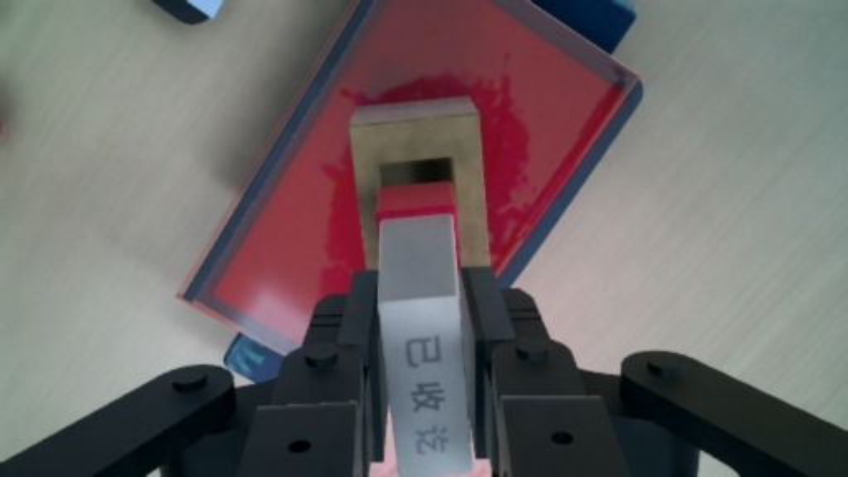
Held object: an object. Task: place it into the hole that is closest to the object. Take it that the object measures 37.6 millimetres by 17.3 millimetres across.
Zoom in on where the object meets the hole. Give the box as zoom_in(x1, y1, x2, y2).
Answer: zoom_in(240, 40, 670, 470)
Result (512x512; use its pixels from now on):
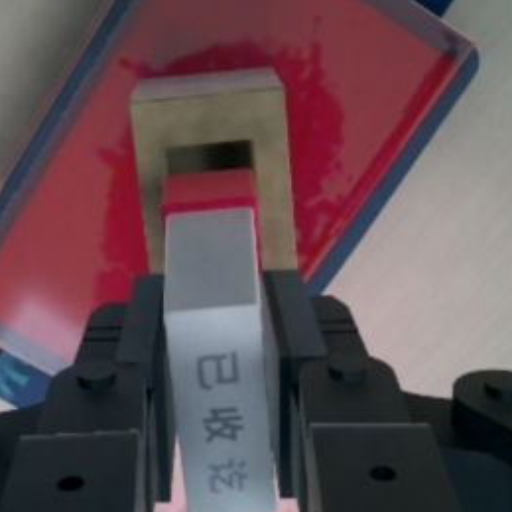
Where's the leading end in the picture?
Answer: (216, 258)
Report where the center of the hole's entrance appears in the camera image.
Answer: (215, 236)
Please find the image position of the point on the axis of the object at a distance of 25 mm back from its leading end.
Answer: (218, 306)
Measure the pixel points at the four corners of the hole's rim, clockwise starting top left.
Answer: (158, 148), (253, 139), (268, 320), (179, 328)
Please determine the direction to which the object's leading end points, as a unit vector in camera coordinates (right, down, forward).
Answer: [-0.02, -0.33, 0.95]
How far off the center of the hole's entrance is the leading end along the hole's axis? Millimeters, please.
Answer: 1.7 mm
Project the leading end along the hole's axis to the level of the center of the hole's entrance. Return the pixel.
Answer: (216, 255)
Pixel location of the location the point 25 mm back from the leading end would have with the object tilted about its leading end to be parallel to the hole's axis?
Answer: (218, 302)
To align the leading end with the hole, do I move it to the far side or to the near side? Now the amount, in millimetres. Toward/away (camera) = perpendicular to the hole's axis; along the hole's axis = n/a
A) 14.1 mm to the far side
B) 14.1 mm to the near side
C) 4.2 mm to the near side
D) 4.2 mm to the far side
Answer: C
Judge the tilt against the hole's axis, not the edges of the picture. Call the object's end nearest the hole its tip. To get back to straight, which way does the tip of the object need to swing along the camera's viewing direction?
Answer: Away from the camera
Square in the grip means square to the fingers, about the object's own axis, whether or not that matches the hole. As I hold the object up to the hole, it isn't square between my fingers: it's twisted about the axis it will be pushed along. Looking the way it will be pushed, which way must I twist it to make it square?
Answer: Clockwise
